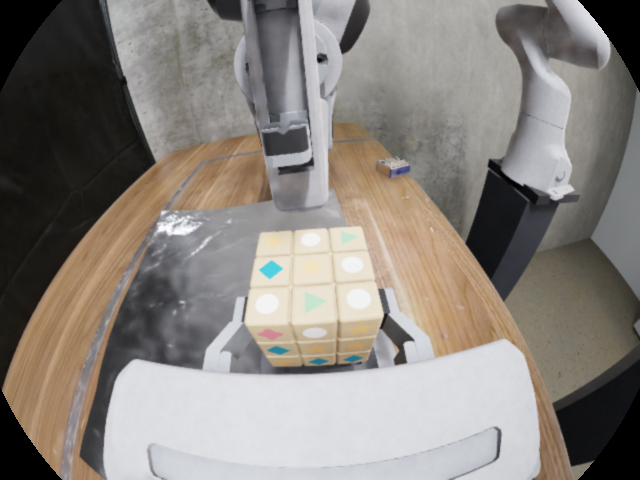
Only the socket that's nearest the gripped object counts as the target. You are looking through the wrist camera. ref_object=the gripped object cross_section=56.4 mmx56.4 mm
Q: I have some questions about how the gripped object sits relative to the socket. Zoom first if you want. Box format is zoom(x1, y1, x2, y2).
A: zoom(210, 230, 430, 450)
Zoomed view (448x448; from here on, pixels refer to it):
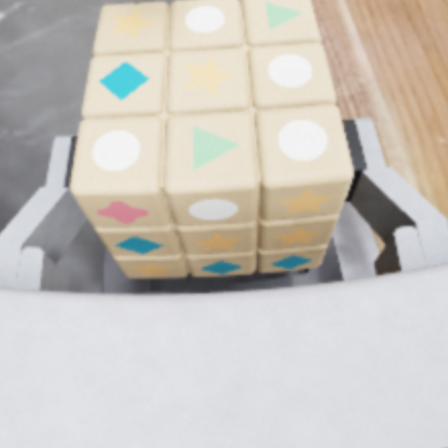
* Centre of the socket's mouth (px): (219, 213)
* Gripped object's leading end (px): (218, 193)
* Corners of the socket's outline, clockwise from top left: (143, 159), (283, 142), (310, 272), (143, 291)
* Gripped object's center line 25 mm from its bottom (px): (214, 151)
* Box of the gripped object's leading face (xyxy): [125, 115, 320, 279]
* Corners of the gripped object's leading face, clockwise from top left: (135, 125), (295, 115), (320, 268), (125, 279)
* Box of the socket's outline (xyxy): [143, 142, 310, 291]
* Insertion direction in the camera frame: [0.08, 0.77, 0.64]
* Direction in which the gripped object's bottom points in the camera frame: [0.04, 0.74, 0.68]
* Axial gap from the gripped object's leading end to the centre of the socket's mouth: 35 mm
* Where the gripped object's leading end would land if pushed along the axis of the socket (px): (226, 238)
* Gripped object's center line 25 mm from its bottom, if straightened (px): (211, 147)
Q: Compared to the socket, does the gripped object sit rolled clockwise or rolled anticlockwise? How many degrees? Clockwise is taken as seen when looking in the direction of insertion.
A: 3 degrees clockwise
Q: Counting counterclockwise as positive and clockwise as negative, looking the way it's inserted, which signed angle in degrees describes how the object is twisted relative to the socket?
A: -3°
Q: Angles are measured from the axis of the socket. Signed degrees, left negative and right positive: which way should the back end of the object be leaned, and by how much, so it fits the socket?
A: -2°
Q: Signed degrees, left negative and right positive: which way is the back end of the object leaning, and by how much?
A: +2°
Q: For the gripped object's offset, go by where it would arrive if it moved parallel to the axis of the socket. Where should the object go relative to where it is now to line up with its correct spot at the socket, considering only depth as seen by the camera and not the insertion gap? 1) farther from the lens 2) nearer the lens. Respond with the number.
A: 1
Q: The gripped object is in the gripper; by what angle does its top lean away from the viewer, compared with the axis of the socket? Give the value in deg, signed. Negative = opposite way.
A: -3
